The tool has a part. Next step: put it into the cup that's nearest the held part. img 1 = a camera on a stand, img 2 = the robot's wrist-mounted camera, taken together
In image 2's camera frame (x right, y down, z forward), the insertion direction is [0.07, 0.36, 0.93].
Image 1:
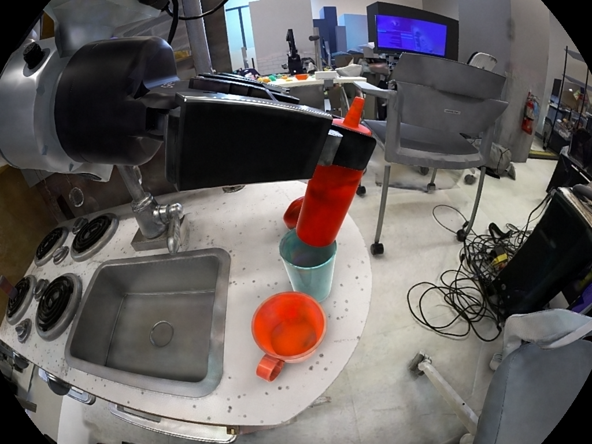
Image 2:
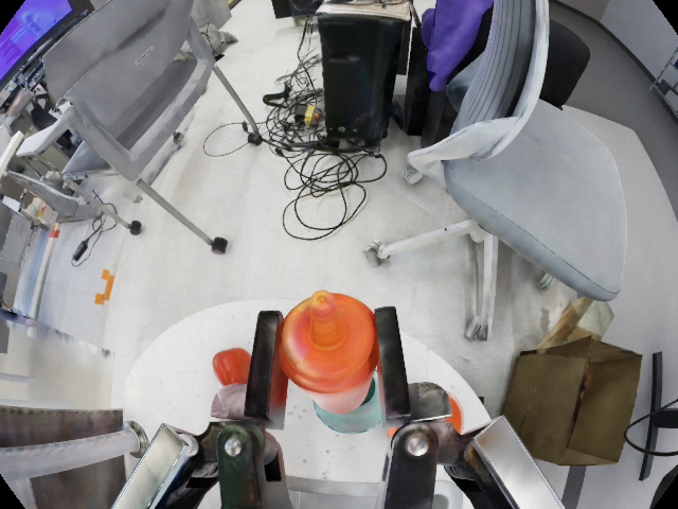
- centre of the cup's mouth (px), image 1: [307, 245]
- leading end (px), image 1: [315, 232]
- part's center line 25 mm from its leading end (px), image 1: [321, 209]
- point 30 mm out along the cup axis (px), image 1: [305, 217]
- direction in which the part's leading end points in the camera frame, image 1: [-0.12, 0.74, 0.66]
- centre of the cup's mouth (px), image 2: [352, 398]
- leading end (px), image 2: [339, 386]
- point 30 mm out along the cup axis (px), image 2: [350, 407]
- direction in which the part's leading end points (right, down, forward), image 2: [0.02, 0.55, 0.84]
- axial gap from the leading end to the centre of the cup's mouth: 5.6 mm
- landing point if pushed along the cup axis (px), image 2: [340, 385]
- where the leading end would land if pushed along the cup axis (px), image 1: [316, 237]
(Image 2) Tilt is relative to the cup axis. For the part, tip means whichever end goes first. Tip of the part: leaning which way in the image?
Left
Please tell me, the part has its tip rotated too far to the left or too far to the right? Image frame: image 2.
Too far to the left.
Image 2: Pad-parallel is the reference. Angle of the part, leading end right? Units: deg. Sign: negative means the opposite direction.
-3
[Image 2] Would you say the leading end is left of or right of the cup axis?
left
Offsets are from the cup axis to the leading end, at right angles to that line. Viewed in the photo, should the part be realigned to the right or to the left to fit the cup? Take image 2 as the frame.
Right
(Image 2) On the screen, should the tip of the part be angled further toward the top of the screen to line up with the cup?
Yes
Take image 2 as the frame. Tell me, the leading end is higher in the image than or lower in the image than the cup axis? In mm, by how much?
8.8 mm higher
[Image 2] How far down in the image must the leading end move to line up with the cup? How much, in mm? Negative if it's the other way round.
+8.8
